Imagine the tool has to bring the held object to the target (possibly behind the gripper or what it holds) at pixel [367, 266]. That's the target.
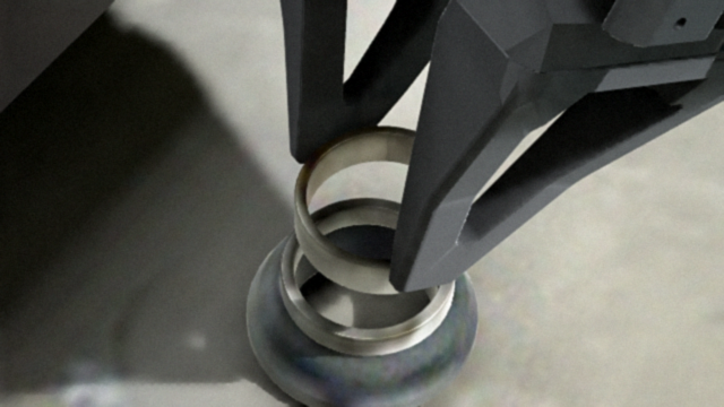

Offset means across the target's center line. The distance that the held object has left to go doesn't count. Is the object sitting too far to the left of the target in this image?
No
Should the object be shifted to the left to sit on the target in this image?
Yes
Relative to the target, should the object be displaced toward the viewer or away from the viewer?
Toward the viewer
